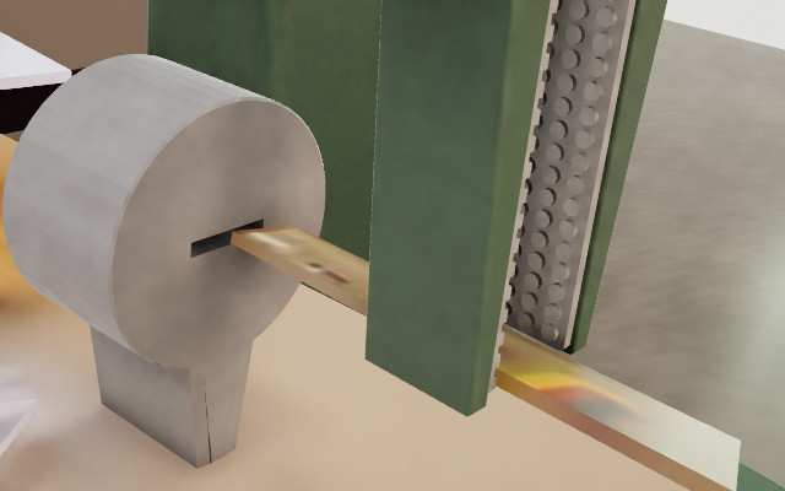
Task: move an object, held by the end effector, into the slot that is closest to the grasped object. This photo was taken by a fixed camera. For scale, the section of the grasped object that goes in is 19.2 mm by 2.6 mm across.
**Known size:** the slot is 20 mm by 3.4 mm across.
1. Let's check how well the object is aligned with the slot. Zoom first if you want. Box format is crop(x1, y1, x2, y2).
crop(120, 120, 390, 390)
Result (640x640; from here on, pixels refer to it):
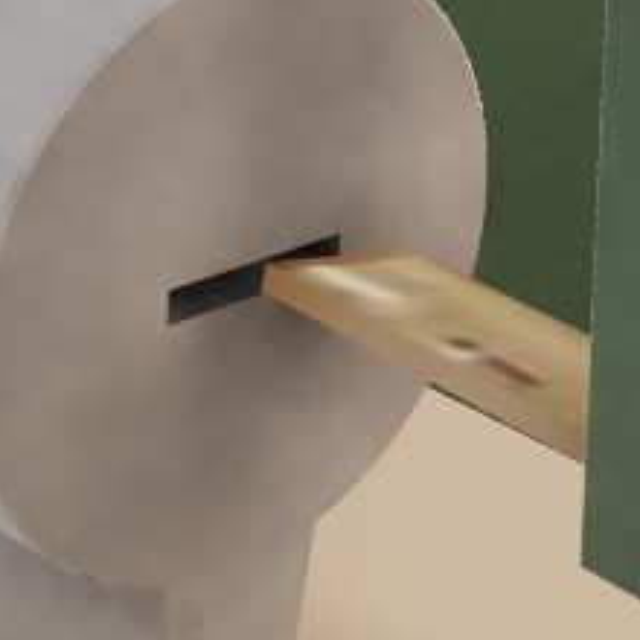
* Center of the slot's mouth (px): [256, 278]
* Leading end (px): [335, 267]
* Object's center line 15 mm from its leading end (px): [456, 329]
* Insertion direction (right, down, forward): [-0.76, -0.34, 0.55]
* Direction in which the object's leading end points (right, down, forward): [-0.74, -0.35, 0.57]
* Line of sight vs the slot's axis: 48.6°
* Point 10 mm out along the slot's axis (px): [335, 317]

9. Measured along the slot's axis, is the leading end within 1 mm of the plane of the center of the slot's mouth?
No
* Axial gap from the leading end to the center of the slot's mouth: 5.4 mm
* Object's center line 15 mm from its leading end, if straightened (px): [459, 327]
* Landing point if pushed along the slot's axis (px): [293, 247]

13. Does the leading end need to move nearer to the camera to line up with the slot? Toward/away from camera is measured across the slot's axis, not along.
Yes

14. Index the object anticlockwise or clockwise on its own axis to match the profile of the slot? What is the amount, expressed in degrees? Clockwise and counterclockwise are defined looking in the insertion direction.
Anticlockwise, 12.5°

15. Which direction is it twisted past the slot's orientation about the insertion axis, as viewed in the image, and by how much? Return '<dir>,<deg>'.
clockwise,12.5

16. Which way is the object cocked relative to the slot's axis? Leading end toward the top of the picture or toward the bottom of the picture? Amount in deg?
Up, 0.9°
